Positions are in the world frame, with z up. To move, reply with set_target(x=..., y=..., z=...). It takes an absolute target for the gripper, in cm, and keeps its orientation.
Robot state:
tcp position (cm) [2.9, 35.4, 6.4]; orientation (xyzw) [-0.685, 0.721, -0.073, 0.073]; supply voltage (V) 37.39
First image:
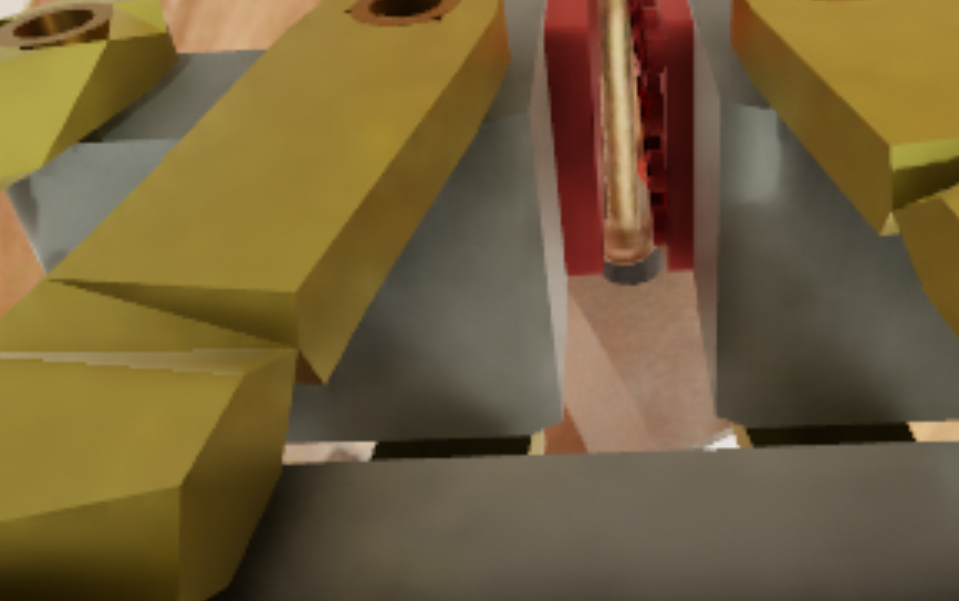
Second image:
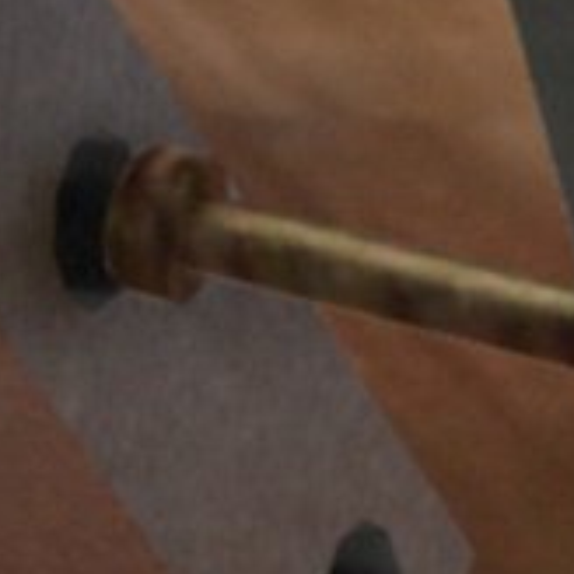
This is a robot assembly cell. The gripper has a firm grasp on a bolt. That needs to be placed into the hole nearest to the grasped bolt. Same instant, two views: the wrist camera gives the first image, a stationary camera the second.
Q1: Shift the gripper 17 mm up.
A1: set_target(x=2.9, y=35.4, z=8.1)
